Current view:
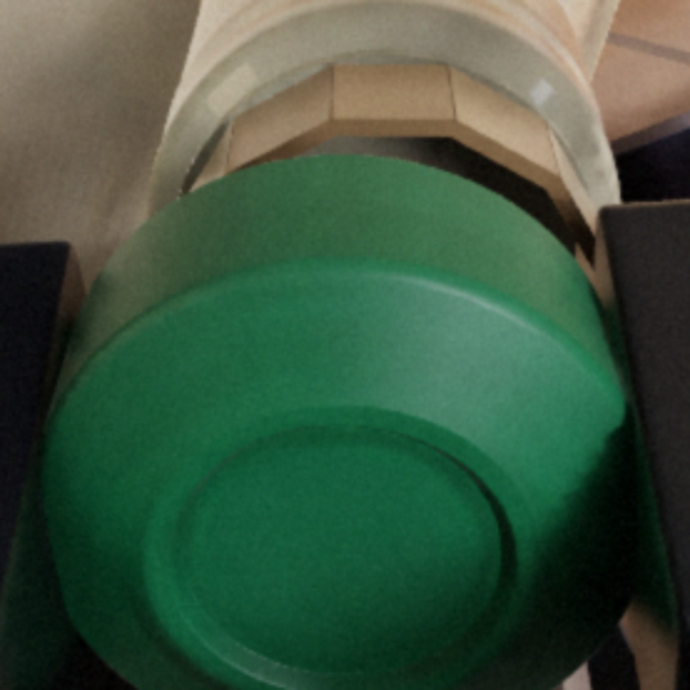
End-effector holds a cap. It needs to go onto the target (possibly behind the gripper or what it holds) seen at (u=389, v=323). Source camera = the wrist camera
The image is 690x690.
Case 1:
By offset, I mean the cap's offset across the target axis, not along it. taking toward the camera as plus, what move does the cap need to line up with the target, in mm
+2 mm
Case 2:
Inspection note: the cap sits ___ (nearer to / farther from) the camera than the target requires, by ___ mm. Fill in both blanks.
Farther from, 2 mm
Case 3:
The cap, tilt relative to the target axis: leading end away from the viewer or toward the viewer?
Toward
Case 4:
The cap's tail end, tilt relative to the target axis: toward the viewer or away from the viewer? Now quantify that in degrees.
Away, 4°
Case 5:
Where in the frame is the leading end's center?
(341, 396)
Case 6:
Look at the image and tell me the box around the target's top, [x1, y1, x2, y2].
[168, 118, 614, 507]
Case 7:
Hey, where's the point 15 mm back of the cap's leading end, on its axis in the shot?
(341, 530)
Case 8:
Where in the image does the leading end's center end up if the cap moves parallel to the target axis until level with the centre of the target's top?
(341, 341)
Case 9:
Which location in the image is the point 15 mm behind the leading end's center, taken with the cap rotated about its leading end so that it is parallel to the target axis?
(339, 517)
